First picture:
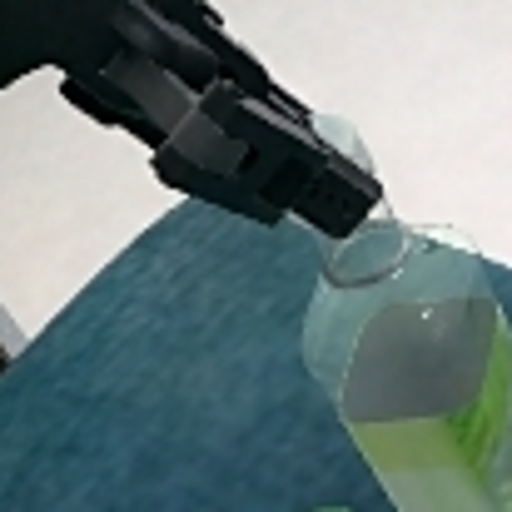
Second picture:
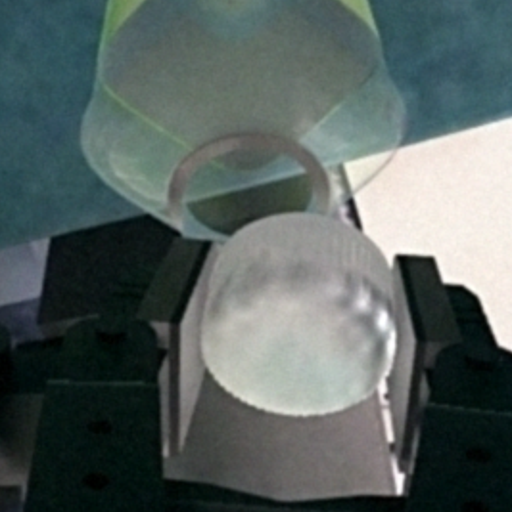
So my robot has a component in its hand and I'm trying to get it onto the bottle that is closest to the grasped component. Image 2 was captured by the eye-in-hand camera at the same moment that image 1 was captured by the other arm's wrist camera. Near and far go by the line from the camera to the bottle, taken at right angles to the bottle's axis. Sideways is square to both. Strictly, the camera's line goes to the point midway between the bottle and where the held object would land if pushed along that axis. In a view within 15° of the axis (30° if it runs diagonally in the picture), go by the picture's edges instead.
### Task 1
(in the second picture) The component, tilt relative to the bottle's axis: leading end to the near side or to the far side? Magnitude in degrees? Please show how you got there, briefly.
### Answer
Leading end at [302, 285]
10 mm back along its center line: [299, 323]
If it were straight, that would be at [308, 328]
The difference has a component of 5.1 px to the near side
At about 3.85 px/mm, that's 5.1 / 3.85 = 1.3 mm
Its rear end leans asin(1.3 / 10) = 7° that way, so its leading end points to the far side
=> 7° to the far side
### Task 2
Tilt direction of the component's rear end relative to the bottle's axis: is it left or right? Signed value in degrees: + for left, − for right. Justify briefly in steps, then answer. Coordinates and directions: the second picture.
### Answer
Leading end at [302, 285]
10 mm back along its center line: [299, 323]
If it were straight, that would be at [308, 328]
The difference has a component of 8.4 px left
At about 5.97 px/mm, that's 8.4 / 5.97 = 1.4 mm
Its rear end leans asin(1.4 / 10) = 8° that way, so its leading end points right
=> 8
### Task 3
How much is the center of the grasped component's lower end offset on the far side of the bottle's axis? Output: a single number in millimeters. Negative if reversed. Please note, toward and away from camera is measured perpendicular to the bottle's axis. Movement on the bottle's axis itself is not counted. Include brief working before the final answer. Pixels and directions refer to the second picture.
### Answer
The second picture: leading end at [302, 285], bottle at [249, 201]
The first picture: leading end at [329, 186], bottle at [365, 250]
Let g be the gap along the axis, d the offset away from the second picture's camera, and s the offset to the right in the second picture
s ≈ 8.1 mm
In the second picture it looks 15.7 mm out along the axis: 0.66 g + 0.75 d - 0.03 s = 15.7
In the first picture it looks -1.6 mm across the axis (right is positive): 0.96 d - 0.28 s = -1.6
Solving: g = 23.4 mm, d = 0.7 mm
=> 0.7
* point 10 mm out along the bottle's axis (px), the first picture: [354, 228]
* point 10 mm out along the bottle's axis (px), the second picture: [252, 235]
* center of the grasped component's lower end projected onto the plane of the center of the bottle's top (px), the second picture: [290, 199]
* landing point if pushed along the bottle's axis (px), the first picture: [355, 240]
